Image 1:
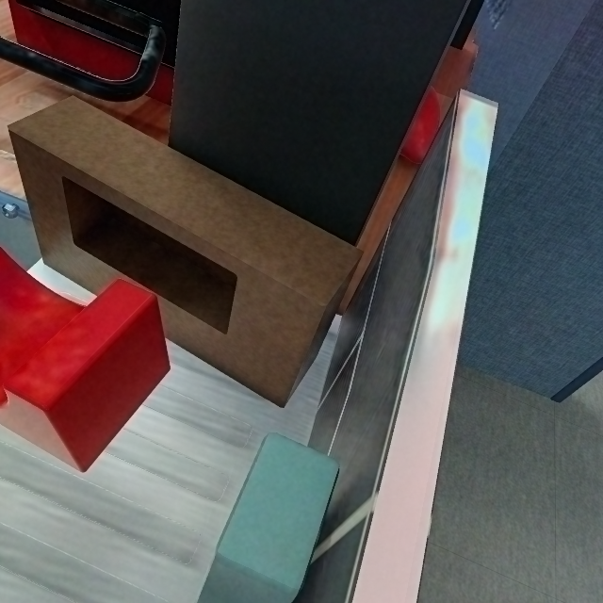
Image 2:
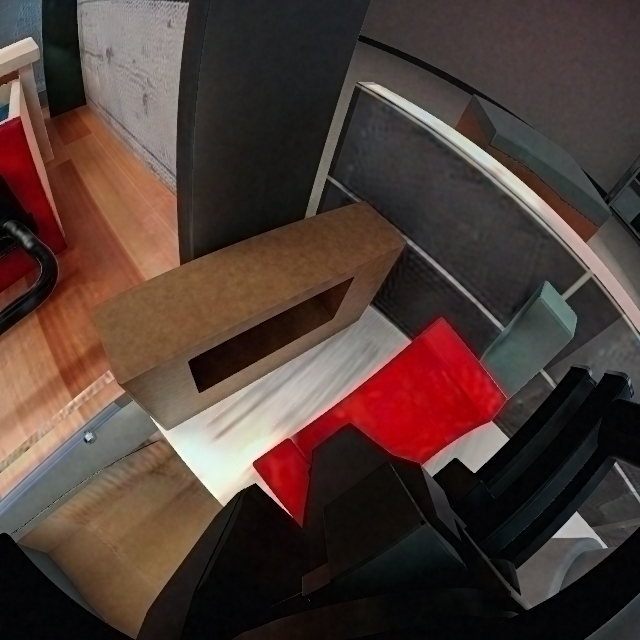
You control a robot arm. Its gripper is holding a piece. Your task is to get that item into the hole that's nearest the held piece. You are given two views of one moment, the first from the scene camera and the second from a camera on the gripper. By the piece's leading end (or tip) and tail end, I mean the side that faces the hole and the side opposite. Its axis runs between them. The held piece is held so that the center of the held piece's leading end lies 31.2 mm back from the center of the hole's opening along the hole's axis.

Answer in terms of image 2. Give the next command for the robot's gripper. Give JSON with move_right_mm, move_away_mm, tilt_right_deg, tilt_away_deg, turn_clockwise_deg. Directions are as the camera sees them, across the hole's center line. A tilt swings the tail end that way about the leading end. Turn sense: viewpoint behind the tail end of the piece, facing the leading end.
{"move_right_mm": -6.7, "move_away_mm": 15.4, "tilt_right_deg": -1, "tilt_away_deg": -2, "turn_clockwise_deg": 7}
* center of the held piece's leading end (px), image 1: (60, 283)
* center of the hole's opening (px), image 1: (147, 258)
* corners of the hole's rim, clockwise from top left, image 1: (60, 174), (237, 275), (227, 335), (73, 244)
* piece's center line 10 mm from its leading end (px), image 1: (27, 311)
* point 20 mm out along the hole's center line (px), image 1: (100, 298)
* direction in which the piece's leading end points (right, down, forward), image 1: [0.44, -0.65, 0.62]
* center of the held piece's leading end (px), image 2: (347, 394)
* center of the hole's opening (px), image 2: (275, 335)
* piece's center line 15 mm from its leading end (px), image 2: (381, 437)
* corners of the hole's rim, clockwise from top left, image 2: (187, 361), (355, 275), (333, 318), (199, 393)
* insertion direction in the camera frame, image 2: [-0.59, -0.75, 0.30]
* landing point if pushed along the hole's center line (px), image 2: (282, 308)
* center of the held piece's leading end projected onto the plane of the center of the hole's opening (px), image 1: (146, 217)

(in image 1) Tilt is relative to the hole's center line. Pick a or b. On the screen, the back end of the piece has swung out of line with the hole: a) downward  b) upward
a

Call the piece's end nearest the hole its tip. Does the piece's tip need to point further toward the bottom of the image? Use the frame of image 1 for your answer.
Yes
